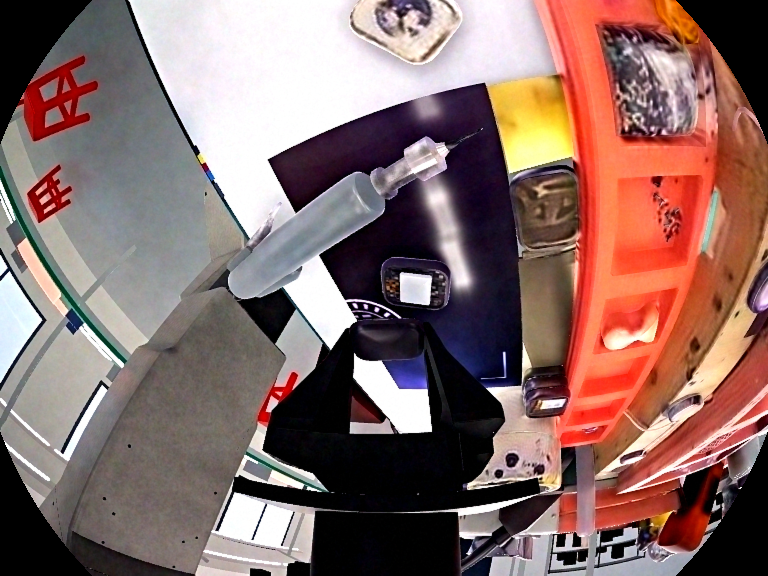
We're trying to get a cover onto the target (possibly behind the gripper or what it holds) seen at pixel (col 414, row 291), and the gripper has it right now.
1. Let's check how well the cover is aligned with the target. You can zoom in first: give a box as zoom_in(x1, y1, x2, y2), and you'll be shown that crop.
zoom_in(340, 230, 470, 360)
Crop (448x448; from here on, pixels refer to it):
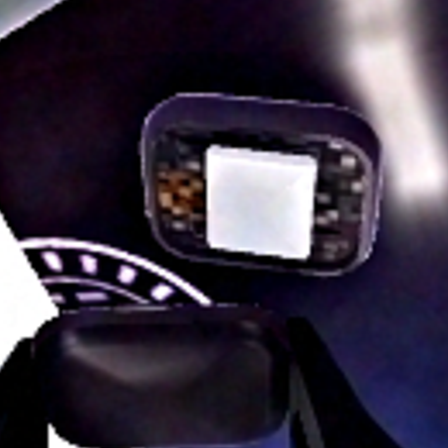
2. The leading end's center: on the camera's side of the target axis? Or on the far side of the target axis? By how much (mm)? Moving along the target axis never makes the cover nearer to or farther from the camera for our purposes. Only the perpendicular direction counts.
9.2 mm to the far side
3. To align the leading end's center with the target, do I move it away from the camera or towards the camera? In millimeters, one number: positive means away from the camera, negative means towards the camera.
-9.2
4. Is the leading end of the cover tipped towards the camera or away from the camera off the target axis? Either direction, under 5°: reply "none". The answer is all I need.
none
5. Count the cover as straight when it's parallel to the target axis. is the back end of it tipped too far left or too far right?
right
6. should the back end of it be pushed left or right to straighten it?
left
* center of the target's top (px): (258,210)
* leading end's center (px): (164,376)
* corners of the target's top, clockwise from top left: (203,154), (315,167), (308,263), (206,250)
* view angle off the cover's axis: 51°
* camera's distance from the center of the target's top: 18.1 cm
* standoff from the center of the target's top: 35.4 mm
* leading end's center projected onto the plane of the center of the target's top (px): (206,233)
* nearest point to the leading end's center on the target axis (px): (222,357)
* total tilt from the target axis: 13°
